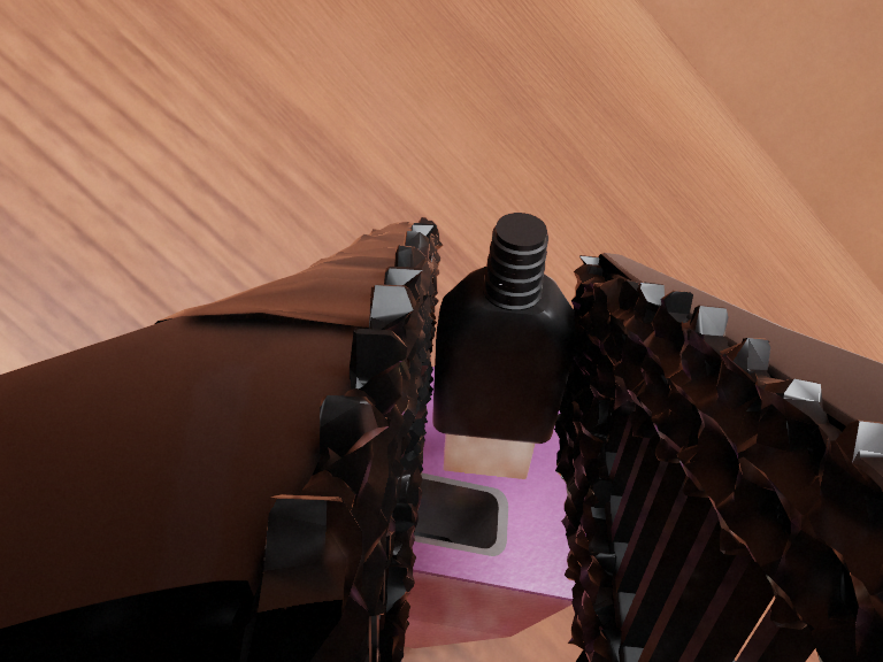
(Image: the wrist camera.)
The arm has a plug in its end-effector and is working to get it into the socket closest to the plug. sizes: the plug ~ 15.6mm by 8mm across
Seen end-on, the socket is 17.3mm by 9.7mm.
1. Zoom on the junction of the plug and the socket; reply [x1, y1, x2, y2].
[350, 140, 870, 660]
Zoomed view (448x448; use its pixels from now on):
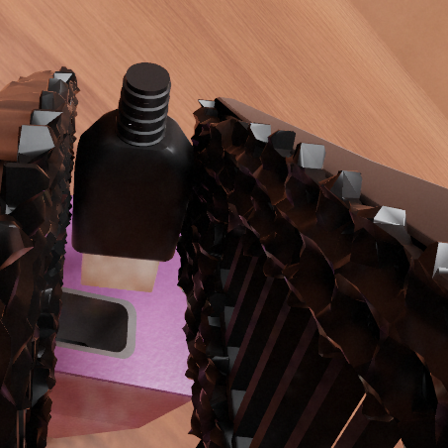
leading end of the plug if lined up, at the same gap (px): [114, 285]
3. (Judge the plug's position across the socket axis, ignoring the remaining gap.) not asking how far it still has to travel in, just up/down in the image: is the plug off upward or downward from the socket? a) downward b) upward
b
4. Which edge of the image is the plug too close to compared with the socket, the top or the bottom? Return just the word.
top
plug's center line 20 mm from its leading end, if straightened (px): [162, 222]
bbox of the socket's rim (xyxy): [36, 287, 128, 354]
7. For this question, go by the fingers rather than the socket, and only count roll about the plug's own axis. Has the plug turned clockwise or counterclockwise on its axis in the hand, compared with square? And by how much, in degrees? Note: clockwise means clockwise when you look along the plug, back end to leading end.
2° clockwise
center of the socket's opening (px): [84, 320]
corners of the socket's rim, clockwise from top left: [44, 287], [128, 305], [126, 354], [36, 337]
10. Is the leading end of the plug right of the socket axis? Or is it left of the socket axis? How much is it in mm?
0 mm
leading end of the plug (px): [117, 277]
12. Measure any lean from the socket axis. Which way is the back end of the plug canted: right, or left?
It's canted left.
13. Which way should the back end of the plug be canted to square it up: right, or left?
It should be canted right.
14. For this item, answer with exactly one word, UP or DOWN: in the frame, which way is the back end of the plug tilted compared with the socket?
UP
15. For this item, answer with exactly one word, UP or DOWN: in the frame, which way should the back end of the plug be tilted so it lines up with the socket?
DOWN
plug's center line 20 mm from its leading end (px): [128, 203]
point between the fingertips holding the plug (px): [131, 129]
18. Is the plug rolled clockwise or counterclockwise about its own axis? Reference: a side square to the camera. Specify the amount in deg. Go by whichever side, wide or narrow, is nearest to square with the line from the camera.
4° counterclockwise
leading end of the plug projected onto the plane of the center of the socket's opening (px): [87, 313]
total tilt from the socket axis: 16°
